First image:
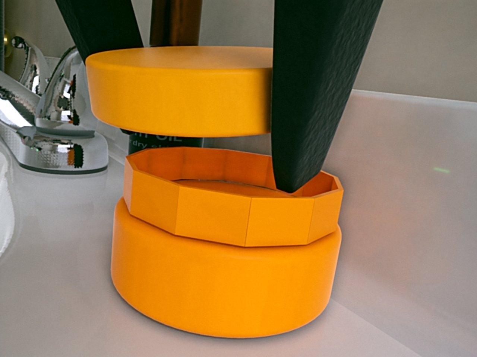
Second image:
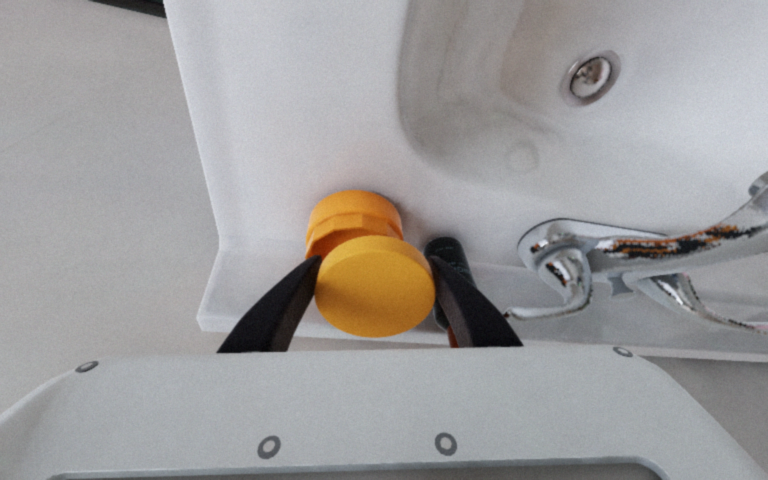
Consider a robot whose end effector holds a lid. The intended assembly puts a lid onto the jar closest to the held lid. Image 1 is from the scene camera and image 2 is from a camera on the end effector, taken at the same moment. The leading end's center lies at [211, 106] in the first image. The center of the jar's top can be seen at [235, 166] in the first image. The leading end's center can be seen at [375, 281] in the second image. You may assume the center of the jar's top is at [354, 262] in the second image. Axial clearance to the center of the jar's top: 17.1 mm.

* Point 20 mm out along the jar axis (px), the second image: [354, 285]
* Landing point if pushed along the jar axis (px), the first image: [206, 157]
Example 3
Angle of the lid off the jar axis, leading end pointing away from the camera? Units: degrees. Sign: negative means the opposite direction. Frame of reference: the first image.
9
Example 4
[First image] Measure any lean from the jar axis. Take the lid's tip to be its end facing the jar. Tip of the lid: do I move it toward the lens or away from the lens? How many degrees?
Toward the lens, 9°
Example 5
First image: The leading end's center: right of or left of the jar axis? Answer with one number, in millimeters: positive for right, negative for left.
-10
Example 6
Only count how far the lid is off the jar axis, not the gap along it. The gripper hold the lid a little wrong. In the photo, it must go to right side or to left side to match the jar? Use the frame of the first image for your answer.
Right side
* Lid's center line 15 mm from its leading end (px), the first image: [211, 58]
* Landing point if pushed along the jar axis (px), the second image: [374, 261]
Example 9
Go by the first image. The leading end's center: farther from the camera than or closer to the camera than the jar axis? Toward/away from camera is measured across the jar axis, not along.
Farther
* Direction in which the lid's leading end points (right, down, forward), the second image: [-0.03, -0.56, 0.83]
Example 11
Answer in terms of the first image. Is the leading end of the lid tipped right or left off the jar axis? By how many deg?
Right, 7 deg
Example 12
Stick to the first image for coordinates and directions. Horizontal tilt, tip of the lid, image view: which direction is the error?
Right
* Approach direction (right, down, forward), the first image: [-0.13, 0.97, 0.22]
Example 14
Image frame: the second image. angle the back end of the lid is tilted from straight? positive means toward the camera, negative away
+11°
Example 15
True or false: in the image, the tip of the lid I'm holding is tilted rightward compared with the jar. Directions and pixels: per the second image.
True
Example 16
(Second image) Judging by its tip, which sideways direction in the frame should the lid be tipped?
Left
